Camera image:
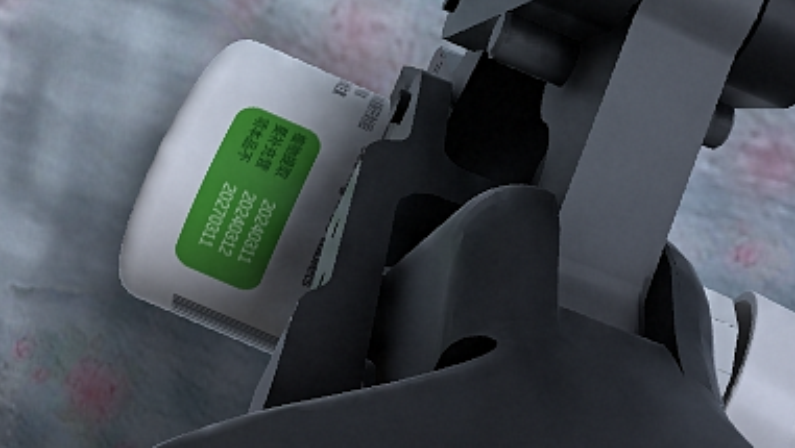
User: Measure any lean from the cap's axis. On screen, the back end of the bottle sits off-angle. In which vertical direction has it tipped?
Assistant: Down
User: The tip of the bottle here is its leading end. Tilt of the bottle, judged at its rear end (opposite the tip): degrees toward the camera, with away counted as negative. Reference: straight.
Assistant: 8°
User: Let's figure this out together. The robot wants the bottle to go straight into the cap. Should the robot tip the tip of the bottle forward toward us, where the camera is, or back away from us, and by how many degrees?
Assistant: Forward toward us, 8 degrees.
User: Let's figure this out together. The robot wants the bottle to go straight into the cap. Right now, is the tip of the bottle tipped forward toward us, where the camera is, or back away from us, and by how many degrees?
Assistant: Back away from us, 8 degrees.
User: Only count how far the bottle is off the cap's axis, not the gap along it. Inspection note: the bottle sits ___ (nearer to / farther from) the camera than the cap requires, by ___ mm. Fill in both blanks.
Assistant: Nearer to, 2.6 mm
